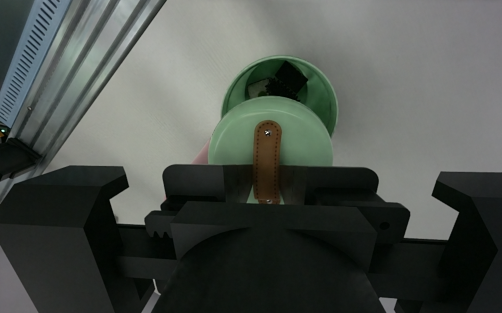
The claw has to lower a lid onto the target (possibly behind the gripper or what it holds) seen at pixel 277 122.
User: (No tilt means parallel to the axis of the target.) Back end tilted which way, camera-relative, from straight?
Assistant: Toward the camera.
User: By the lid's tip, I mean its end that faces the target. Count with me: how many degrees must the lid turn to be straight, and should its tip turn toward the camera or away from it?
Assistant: 3 degrees, toward the camera.
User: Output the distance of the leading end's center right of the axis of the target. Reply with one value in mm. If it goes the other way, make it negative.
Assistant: -7.6
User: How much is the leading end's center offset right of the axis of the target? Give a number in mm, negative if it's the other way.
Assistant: -7.6
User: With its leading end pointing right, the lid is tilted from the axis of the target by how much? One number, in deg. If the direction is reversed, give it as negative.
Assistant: -2
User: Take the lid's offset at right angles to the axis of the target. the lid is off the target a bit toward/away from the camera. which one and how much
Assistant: away, 32.5 mm
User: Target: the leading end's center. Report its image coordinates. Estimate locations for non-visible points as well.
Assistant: (268, 157)
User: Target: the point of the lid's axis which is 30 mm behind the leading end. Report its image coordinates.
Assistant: (268, 173)
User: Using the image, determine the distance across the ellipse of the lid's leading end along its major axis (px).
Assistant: 120 px
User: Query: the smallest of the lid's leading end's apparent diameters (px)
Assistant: 107 px
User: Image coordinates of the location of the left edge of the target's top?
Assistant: (220, 123)
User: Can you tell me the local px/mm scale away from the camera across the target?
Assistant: 1.1
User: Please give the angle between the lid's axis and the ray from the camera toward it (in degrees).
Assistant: 26 degrees
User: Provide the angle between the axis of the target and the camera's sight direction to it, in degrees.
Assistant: 18 degrees
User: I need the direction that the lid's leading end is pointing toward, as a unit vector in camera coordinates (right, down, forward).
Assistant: [0.09, -0.43, 0.90]
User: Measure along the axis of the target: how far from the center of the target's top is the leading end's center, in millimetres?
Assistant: Unclear at this size: probably 0 to 11 mm. A closer look would settle it.
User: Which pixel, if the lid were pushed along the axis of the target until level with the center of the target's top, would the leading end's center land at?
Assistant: (268, 154)
